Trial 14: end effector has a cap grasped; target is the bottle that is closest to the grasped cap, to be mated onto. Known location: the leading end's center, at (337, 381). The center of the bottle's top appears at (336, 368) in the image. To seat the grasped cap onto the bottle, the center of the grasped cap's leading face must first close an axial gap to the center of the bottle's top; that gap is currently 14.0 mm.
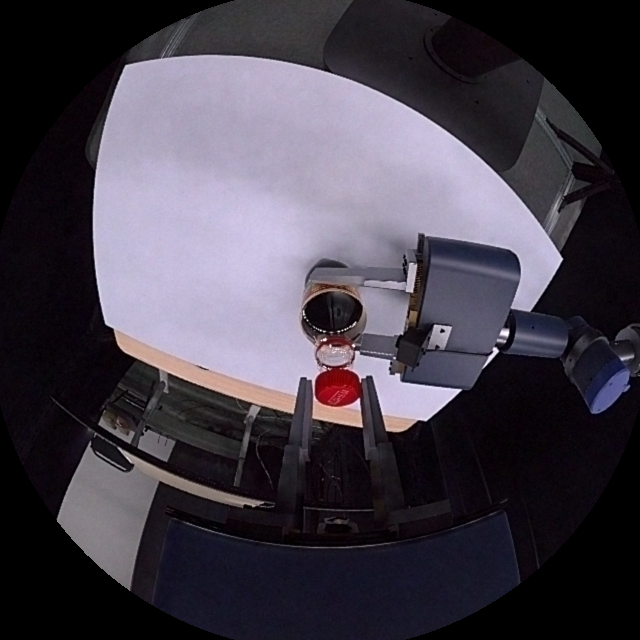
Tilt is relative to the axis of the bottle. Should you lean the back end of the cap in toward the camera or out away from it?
toward

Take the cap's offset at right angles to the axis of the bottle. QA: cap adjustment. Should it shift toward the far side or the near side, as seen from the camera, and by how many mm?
Far side, 2 mm

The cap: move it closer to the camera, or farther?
Farther

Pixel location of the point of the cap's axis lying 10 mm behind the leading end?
(337, 394)

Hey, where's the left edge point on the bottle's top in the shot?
(318, 369)

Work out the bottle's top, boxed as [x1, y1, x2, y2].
[318, 355, 353, 379]

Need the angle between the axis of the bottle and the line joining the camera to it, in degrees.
47°

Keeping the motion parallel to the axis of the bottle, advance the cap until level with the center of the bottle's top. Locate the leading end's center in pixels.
(336, 366)

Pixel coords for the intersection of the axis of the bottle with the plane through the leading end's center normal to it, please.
(336, 383)
